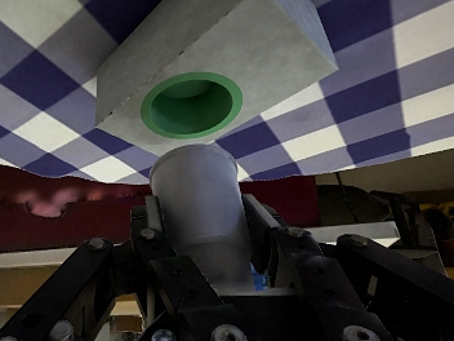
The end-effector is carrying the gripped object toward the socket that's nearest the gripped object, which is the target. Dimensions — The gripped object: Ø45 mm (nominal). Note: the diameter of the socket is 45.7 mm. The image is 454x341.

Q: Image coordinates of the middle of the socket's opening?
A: x=190, y=109
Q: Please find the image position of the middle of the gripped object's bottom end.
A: x=192, y=175
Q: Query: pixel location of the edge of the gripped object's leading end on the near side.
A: x=188, y=144
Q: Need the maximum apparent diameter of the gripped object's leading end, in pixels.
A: 89 px
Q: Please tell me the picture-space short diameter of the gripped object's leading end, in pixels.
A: 57 px
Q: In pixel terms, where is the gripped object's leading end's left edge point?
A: x=149, y=181
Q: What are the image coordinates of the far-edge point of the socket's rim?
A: x=192, y=133
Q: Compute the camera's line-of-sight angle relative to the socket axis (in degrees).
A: 51 degrees
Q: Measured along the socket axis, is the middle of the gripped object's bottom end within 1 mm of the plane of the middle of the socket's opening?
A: No
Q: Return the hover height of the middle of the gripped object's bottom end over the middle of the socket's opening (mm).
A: 39 mm
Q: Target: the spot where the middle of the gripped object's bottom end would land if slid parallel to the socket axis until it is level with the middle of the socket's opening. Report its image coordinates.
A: x=186, y=115
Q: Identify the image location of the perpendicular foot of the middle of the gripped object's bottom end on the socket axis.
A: x=197, y=170
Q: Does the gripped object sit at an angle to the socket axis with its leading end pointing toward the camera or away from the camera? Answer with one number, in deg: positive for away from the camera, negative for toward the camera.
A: 12
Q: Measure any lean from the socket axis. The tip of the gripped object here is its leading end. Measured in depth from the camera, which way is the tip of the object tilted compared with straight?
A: Away from the camera
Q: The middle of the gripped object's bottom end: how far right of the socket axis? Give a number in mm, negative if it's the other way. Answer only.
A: -3
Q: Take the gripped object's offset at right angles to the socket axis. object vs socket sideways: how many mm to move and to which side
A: 3 mm, right
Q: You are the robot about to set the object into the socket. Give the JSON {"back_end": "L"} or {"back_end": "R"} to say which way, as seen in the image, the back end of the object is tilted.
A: {"back_end": "R"}
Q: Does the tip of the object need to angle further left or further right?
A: Further right
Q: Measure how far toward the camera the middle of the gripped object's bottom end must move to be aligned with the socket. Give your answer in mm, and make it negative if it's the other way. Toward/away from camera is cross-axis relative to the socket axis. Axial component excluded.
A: 4
